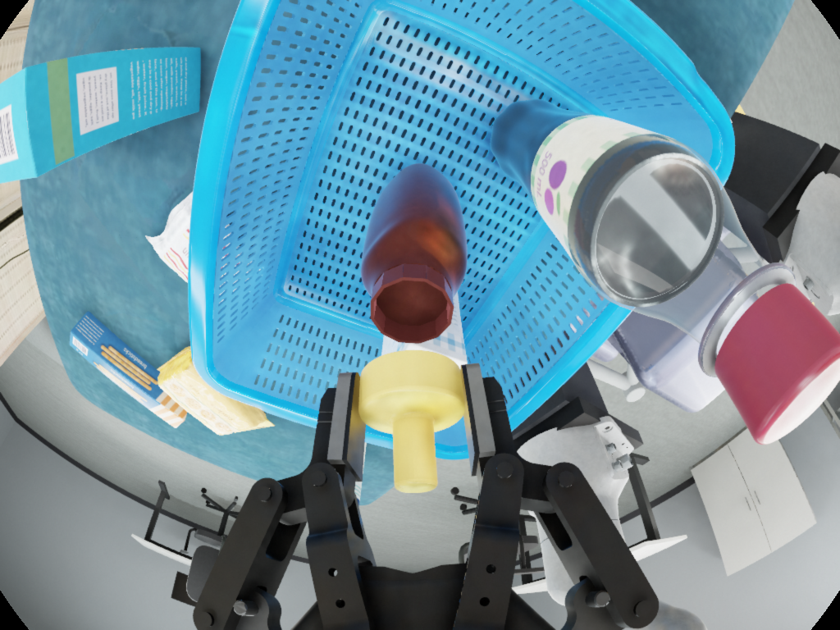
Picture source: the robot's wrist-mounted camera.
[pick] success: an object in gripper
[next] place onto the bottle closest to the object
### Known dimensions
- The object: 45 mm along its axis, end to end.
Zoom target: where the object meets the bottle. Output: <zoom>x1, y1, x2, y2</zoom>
<zoom>290, 240, 660, 610</zoom>
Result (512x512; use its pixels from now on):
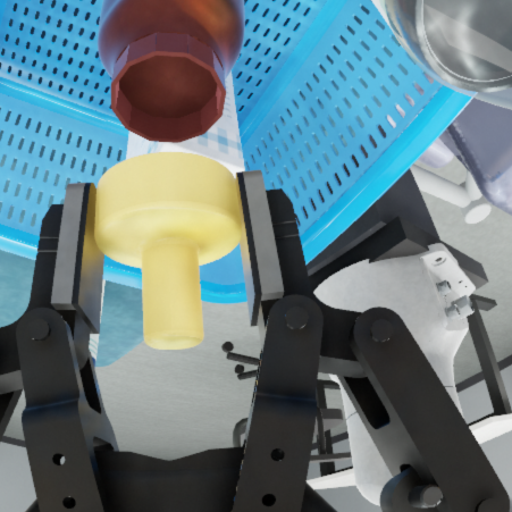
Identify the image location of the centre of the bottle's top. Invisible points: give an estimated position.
(167, 100)
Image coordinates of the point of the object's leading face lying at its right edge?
(235, 190)
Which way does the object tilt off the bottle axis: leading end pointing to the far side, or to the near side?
near side
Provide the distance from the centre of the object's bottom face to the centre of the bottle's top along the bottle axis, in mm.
20.1
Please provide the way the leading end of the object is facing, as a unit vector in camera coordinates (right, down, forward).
[-0.05, -0.74, 0.67]
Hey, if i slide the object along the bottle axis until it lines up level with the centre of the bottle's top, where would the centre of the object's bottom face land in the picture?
(168, 144)
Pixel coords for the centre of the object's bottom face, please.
(166, 192)
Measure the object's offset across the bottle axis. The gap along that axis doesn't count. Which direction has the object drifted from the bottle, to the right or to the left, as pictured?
It has drifted to the right.
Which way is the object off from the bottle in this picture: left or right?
right
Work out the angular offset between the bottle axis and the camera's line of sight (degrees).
38
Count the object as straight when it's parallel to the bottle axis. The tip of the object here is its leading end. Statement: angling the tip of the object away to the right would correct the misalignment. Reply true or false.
true
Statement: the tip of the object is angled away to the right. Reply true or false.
false
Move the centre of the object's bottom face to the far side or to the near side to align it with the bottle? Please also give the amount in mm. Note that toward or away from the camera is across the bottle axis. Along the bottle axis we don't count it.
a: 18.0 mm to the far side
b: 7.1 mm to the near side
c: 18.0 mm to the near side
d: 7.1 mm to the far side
c
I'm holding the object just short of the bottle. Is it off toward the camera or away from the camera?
It's off away from the camera.
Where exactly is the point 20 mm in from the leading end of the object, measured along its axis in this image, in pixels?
(169, 255)
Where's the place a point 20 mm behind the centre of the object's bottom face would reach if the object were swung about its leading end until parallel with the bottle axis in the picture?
(165, 249)
